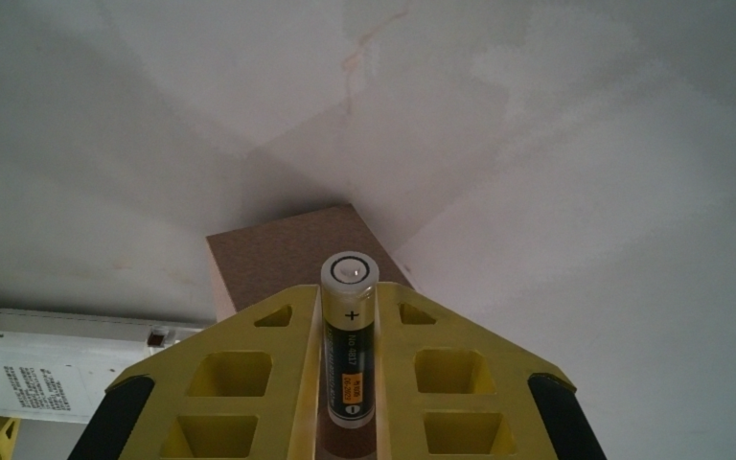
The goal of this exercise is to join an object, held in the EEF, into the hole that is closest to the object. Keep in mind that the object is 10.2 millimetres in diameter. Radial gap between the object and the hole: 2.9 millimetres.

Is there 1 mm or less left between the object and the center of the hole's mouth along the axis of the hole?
no

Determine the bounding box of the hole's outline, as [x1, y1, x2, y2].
[315, 397, 387, 458]

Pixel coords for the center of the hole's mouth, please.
(351, 426)

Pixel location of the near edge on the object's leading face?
(350, 430)

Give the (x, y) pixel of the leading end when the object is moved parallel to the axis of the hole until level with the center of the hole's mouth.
(351, 419)

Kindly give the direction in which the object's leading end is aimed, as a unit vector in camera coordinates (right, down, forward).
[-0.01, 0.75, 0.66]

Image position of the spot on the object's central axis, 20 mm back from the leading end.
(350, 353)

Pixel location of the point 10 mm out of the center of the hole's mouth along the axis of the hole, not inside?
(352, 398)

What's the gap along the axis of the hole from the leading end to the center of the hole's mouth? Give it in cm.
0.34 cm

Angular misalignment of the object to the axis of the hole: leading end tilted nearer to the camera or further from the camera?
further

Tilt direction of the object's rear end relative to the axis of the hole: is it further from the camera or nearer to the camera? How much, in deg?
nearer, 4°

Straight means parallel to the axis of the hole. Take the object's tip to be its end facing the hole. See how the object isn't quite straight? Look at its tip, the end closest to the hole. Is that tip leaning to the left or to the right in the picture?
Right

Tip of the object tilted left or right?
Right

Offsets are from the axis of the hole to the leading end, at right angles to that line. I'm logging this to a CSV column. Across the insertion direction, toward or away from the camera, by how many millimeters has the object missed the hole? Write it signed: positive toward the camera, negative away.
-2.0

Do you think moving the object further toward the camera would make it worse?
No
